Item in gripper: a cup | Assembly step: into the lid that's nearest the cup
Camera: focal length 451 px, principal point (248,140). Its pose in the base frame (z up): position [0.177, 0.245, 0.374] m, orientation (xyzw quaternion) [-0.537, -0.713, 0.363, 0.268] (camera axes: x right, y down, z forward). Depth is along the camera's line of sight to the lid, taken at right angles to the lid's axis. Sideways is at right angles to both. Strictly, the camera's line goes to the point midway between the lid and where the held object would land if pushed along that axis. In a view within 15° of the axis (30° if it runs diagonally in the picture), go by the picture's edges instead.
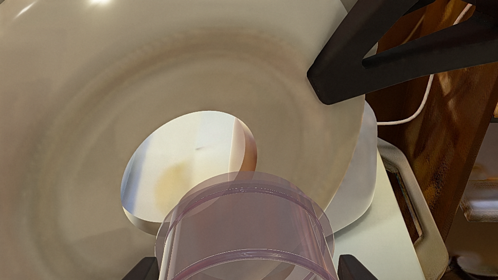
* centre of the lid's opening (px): (202,188)
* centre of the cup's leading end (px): (243,230)
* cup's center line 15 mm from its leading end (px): (246,273)
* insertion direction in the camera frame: [-0.51, -0.48, 0.72]
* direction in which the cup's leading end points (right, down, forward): [-0.06, -0.53, 0.85]
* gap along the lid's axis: 17 mm
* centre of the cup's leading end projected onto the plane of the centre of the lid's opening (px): (215,195)
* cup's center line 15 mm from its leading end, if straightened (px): (273,267)
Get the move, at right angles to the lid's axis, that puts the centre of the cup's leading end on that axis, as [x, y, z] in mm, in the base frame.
[2.6, -2.7, 4.2]
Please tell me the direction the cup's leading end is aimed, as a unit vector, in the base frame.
[-0.94, -0.34, -0.08]
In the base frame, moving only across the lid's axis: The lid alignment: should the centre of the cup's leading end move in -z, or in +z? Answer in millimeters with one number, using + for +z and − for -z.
4
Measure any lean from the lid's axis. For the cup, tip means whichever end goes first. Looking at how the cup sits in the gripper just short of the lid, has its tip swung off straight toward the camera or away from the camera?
Its tip has swung 14° away from the camera.
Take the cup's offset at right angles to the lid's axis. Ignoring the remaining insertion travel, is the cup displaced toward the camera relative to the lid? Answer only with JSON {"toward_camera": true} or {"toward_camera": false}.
{"toward_camera": false}
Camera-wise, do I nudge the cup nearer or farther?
nearer
